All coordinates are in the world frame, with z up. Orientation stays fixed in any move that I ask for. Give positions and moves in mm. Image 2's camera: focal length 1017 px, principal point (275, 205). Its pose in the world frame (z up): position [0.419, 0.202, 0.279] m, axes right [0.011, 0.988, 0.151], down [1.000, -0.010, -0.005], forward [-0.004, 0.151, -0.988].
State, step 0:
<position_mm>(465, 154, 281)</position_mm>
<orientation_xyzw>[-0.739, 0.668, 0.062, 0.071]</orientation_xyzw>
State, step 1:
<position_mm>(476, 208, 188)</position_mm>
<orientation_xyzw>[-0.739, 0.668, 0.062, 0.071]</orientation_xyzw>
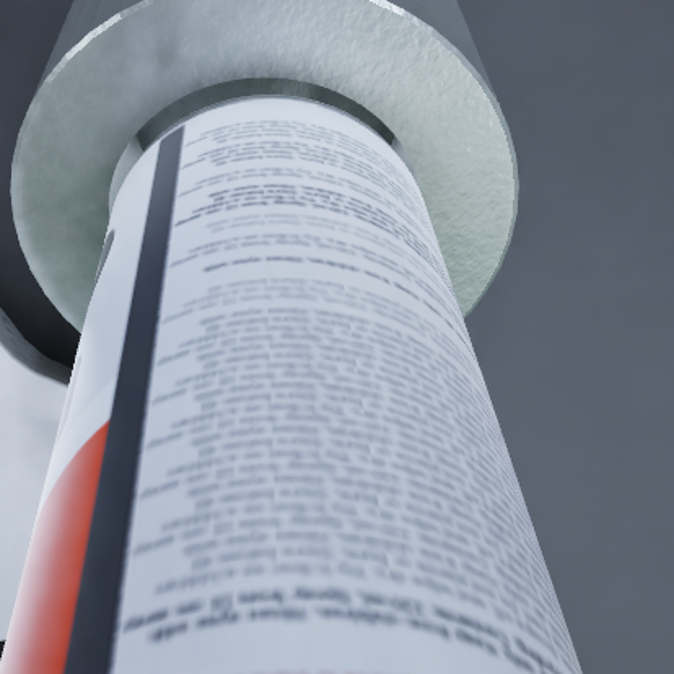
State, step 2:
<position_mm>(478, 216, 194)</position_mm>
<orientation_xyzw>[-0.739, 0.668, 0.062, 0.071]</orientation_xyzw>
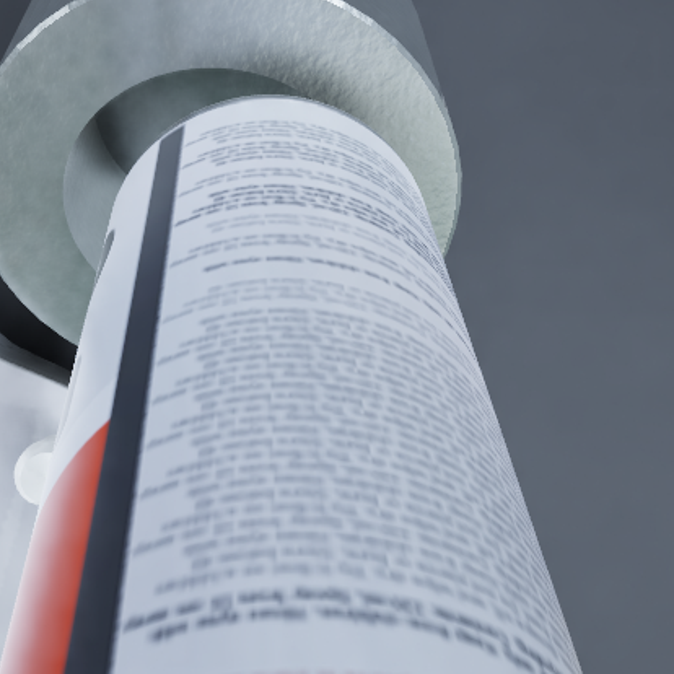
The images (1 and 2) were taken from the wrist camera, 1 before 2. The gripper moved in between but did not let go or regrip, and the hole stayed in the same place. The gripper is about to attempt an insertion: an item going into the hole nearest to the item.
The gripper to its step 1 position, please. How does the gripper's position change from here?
(-2, -8, -6)
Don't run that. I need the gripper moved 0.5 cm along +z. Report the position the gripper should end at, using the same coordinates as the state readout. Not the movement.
(478, 216, 199)
